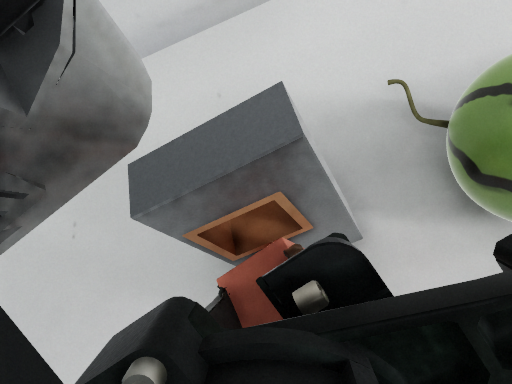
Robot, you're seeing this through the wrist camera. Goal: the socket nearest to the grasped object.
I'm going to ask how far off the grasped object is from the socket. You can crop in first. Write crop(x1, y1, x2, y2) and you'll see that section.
crop(180, 130, 390, 340)
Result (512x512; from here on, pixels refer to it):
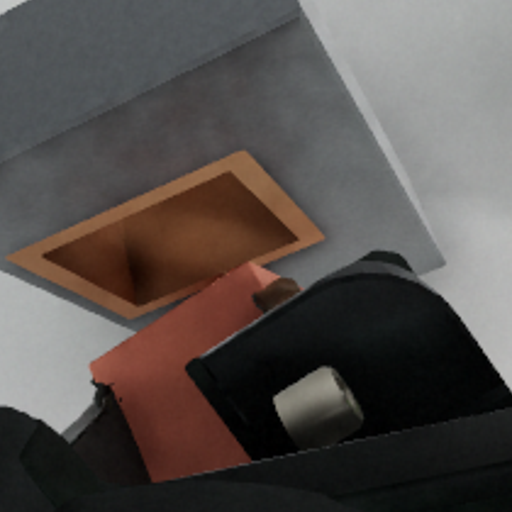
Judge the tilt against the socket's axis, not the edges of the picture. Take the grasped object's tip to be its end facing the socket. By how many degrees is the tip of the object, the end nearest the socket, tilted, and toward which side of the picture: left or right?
12° to the left
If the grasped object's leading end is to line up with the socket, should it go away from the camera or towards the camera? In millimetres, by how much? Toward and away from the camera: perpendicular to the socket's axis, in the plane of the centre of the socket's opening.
Towards, 14.3 mm
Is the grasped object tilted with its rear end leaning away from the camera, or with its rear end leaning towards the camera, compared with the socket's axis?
Away
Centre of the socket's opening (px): (178, 247)
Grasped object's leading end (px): (203, 322)
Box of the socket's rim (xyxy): [38, 169, 300, 307]
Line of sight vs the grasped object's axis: 74 degrees
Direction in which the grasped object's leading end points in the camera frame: [-0.44, -0.78, 0.45]
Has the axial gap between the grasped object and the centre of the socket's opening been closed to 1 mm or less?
No
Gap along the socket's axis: 9.9 mm
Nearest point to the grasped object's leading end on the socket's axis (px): (191, 297)
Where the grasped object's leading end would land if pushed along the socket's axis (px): (190, 275)
